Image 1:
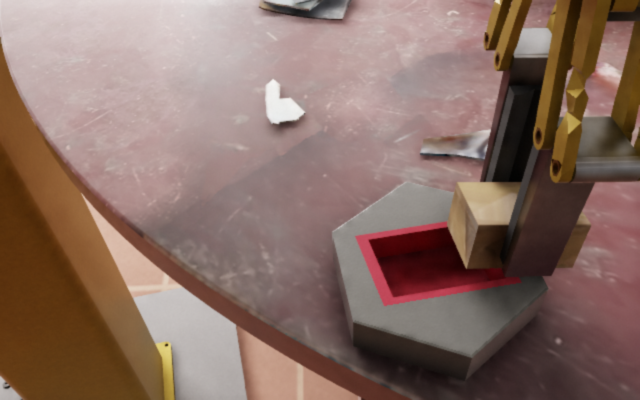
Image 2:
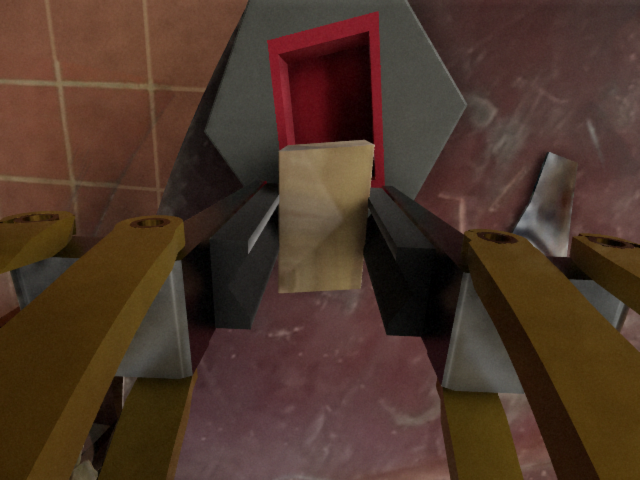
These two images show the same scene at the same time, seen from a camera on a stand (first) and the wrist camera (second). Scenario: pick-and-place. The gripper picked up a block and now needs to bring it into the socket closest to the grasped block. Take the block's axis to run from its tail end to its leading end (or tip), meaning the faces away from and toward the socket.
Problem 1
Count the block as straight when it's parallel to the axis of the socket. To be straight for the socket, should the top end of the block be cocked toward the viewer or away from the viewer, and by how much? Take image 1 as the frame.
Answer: Toward the viewer, 7.5°

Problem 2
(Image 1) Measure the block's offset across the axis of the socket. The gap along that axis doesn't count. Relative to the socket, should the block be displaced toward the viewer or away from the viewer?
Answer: Toward the viewer

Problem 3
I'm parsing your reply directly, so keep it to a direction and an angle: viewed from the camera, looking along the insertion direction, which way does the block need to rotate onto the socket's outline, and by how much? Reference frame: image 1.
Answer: counterclockwise 7.7°

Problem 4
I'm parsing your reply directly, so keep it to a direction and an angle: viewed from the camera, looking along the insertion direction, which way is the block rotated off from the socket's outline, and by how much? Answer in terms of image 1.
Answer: clockwise 7.7°

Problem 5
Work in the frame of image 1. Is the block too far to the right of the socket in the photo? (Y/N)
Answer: Y

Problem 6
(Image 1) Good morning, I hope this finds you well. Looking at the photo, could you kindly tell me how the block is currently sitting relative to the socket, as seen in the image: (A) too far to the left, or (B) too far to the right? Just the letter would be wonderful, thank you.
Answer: B
